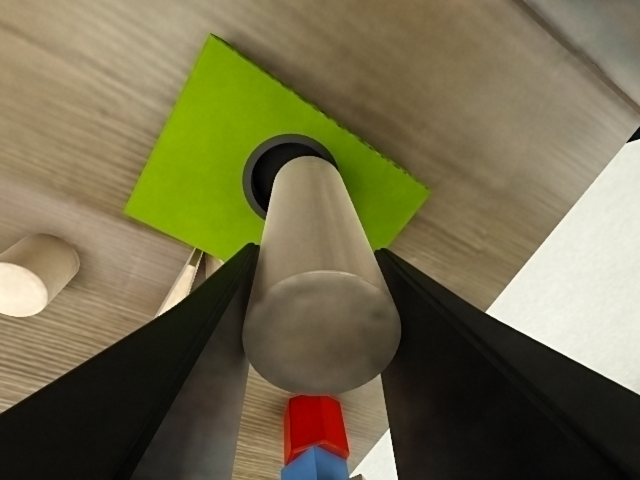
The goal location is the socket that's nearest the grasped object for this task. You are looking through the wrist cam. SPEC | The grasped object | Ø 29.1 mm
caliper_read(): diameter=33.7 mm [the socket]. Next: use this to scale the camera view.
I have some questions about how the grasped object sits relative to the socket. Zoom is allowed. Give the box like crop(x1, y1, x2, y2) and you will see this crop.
crop(180, 30, 540, 390)
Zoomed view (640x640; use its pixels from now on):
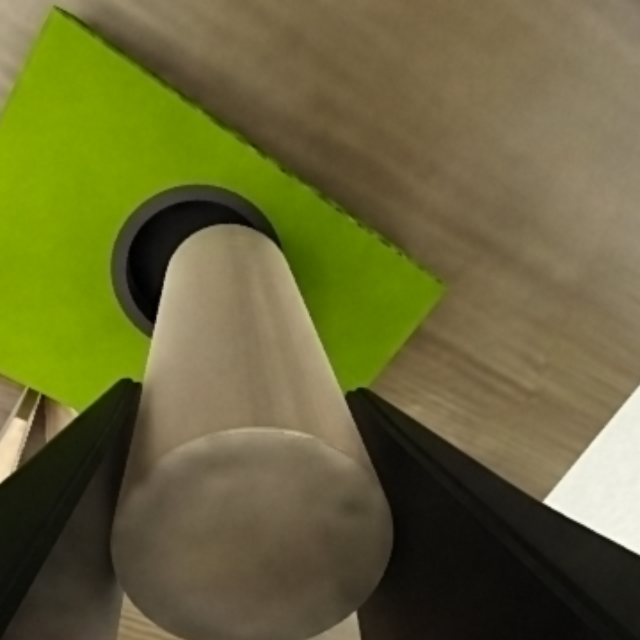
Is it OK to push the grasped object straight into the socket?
No. Tilt the grasped object's rear end 3 degrees right, pivoting on its leading end. Shift the grasped object 6.1 mm left and 3.2 mm towards the camera. Then guide it straight in.
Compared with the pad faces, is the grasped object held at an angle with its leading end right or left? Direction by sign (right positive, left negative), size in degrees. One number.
0
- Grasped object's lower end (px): (228, 286)
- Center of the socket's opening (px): (198, 273)
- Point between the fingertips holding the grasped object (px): (234, 403)
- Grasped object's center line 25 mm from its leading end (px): (232, 326)
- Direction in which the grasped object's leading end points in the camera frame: [-0.06, -0.43, 0.90]
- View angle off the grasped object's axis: 18 degrees
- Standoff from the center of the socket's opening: 4.4 mm
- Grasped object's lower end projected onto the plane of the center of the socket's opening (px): (226, 280)
